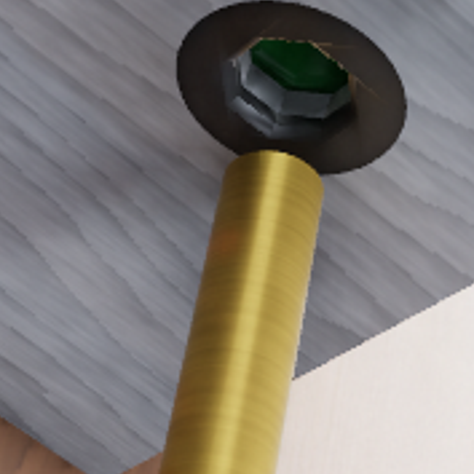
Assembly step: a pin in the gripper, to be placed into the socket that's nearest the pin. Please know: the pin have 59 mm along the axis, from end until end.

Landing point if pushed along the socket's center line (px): (281, 161)
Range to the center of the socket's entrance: 14.0 cm
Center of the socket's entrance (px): (291, 90)
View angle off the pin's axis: 48.2°
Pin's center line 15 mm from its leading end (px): (245, 331)
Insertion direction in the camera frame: [0.29, -0.71, 0.64]

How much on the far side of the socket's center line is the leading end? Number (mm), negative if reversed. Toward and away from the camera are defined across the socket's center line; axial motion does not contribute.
8

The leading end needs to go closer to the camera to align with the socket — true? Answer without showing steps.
Yes
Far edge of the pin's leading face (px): (261, 212)
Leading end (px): (273, 180)

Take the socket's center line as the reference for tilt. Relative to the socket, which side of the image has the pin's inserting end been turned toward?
Left

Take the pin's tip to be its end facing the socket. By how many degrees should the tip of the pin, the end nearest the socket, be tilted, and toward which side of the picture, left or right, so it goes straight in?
7.4° to the right
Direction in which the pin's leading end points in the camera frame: [0.17, -0.74, 0.65]
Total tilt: 7.4°
